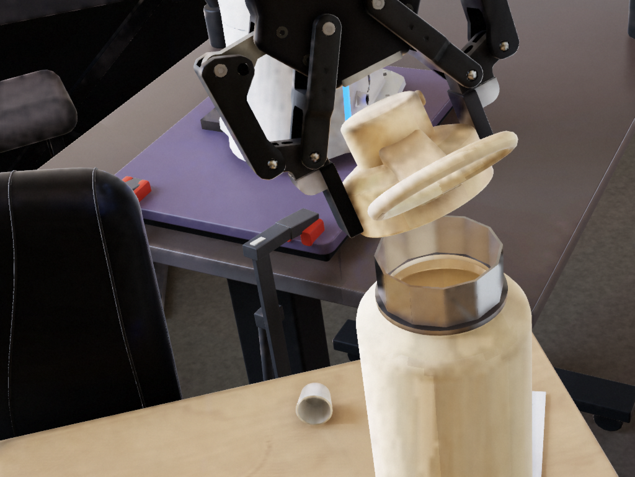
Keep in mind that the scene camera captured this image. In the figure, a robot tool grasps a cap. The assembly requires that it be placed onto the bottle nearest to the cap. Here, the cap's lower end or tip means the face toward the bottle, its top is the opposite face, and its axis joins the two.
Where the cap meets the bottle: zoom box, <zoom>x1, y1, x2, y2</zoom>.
<zoom>325, 70, 635, 380</zoom>
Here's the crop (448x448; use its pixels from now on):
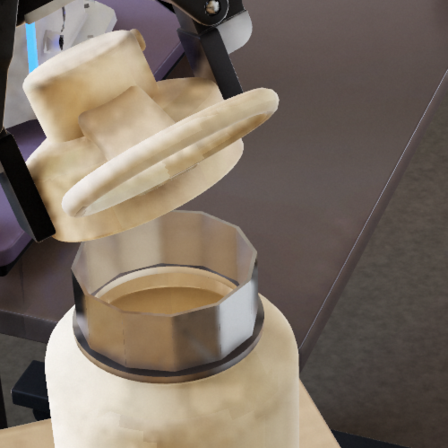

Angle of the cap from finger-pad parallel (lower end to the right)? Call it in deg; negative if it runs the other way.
1

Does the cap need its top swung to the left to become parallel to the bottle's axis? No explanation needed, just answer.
No

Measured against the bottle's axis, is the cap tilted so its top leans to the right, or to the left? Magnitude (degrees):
Left, 20 degrees

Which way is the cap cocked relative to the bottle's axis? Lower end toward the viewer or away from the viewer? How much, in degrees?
Toward, 15 degrees

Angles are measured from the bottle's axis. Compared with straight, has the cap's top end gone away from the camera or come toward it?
Away

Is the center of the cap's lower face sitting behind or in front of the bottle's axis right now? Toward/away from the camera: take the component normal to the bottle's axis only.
In front

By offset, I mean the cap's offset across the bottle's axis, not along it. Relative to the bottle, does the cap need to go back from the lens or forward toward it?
Back from the lens, 1.4 mm.
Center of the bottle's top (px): [163, 260]
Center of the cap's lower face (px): [146, 189]
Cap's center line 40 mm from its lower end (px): [95, 82]
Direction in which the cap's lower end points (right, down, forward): [0.44, 0.86, 0.26]
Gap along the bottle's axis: 30.3 mm
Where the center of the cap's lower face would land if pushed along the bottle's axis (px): [151, 263]
